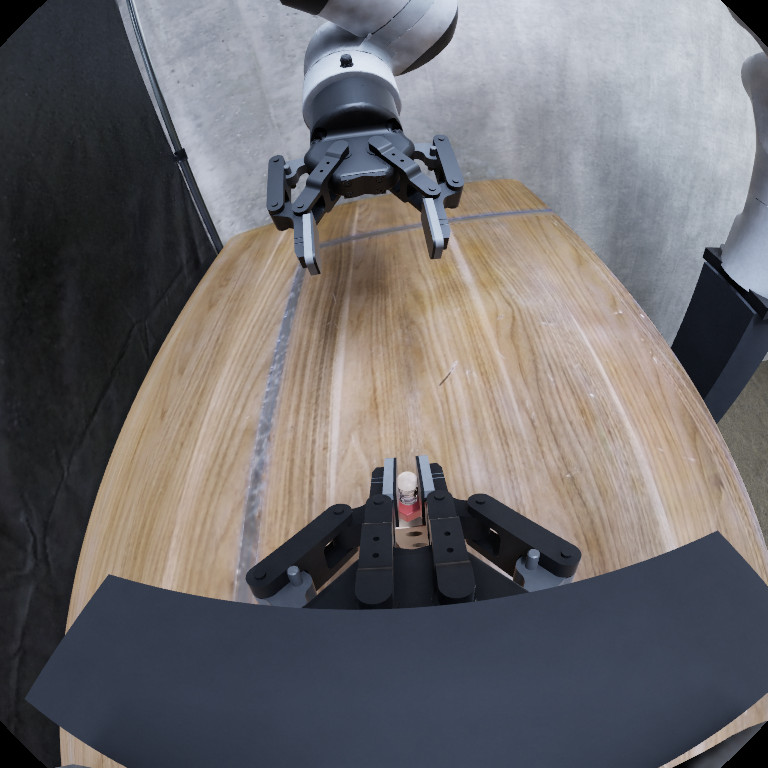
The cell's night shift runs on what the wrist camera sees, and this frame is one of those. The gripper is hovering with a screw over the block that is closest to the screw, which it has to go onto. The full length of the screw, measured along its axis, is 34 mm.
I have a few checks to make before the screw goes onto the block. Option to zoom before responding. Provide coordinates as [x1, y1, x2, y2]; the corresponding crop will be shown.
[350, 460, 450, 560]
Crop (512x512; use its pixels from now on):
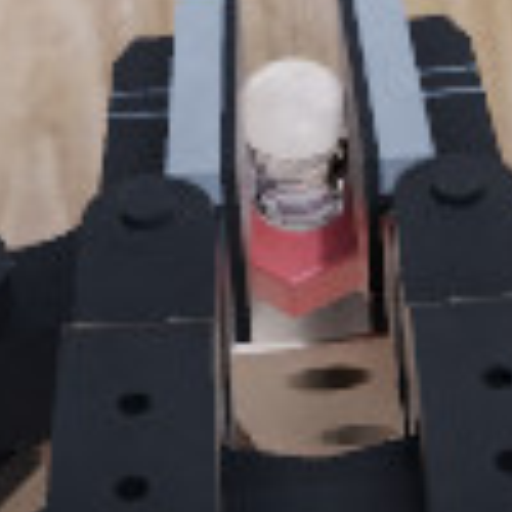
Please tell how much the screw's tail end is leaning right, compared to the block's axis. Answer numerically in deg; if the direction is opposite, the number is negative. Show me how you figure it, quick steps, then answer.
Bottom at [300, 224]
30 mm back along its center line: [293, 120]
If it were straight, that would be at [261, 127]
The difference has a component of 32.9 px right
At about 9.28 px/mm, that's 32.9 / 9.28 = 3.5 mm
Its tail end leans asin(3.5 / 30) = 7° that way, so its bottom points left
=> 7
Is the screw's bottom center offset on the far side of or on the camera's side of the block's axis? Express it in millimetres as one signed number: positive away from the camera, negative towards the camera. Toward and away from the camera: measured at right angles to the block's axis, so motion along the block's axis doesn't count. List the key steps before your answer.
Bottom at [300, 224], block at [303, 232]
Gap along the axis ≈ 4.0 mm
Pushed straight on, it lands at [305, 235]
Its miss has a component of 3.6 px towards the camera
Scale that way ≈ 7.33 px/mm
Offset = 3.6 / 7.33 = 0.5 mm
=> -0.5
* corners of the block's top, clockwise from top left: [180, 139], [411, 109], [435, 330], [189, 357]
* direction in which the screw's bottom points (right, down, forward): [0.08, 0.67, 0.74]
